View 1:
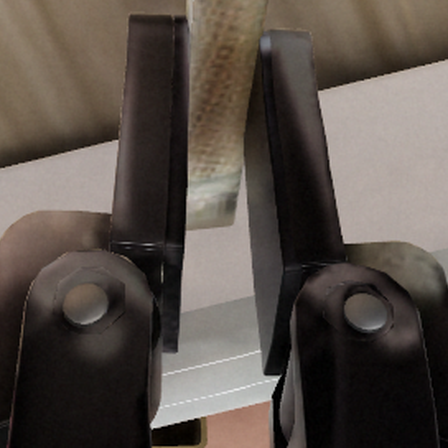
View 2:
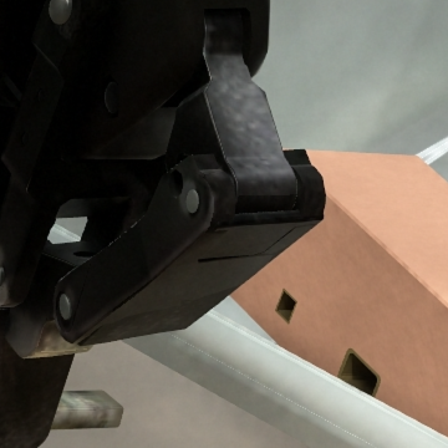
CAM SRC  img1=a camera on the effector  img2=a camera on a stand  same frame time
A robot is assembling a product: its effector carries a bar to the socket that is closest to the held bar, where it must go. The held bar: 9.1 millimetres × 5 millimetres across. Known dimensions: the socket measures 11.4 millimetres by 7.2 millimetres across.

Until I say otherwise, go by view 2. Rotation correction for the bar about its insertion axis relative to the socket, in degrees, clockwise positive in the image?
+7

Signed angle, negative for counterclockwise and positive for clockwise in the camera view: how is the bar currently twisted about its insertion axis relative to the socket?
-7°

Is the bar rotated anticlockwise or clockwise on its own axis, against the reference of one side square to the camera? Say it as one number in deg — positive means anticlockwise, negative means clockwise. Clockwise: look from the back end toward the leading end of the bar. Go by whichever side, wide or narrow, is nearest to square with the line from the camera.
-27

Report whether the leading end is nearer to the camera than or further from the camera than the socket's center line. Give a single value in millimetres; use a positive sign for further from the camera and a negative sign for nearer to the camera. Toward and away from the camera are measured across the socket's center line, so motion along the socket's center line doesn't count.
7

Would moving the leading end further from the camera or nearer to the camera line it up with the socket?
Nearer

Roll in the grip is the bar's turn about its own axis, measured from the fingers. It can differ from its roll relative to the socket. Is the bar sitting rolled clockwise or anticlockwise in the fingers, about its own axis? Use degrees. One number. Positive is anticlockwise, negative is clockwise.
9

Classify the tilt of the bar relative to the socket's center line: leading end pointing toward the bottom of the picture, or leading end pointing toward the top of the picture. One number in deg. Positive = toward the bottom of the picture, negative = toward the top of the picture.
-1

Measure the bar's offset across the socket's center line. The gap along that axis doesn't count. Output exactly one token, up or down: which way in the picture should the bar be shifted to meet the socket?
up

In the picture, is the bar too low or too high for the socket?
It's too low in the picture.
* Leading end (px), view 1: (203, 216)
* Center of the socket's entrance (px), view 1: (170, 427)
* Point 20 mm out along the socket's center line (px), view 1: (175, 383)
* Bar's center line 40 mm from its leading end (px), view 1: (222, 42)
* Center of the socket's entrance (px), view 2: (358, 378)
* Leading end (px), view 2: (111, 408)
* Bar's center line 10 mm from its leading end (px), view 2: (71, 409)
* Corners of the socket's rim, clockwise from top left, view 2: (350, 350), (378, 378), (367, 406), (339, 378)
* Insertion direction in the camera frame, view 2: [0.76, 0.04, 0.64]
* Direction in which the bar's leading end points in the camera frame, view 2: [0.77, 0.02, 0.64]
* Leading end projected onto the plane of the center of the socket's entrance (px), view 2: (339, 405)
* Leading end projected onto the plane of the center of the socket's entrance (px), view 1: (183, 382)
